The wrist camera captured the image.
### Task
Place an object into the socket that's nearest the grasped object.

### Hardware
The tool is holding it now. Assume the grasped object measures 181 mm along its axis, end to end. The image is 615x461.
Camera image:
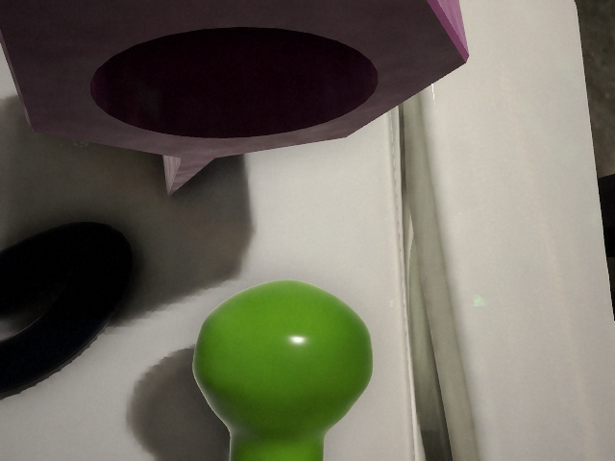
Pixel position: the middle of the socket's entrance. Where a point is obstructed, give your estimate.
(246, 98)
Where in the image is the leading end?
(294, 279)
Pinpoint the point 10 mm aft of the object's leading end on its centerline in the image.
(284, 368)
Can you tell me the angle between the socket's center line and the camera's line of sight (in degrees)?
67.0 degrees
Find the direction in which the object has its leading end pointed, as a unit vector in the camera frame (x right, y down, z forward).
[0.10, -0.99, 0.08]
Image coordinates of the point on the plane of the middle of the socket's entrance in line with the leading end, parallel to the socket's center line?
(274, 138)
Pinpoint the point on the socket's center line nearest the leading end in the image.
(273, 287)
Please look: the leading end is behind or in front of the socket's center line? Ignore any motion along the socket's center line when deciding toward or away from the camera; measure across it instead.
behind
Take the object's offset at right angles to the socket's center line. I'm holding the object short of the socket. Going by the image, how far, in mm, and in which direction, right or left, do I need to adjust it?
2 mm, left
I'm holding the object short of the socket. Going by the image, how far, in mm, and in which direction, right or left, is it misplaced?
2 mm, right
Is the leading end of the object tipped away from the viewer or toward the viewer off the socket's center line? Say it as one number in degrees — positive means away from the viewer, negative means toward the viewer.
-1.1
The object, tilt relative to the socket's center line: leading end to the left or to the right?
right
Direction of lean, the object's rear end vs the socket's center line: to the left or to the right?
left
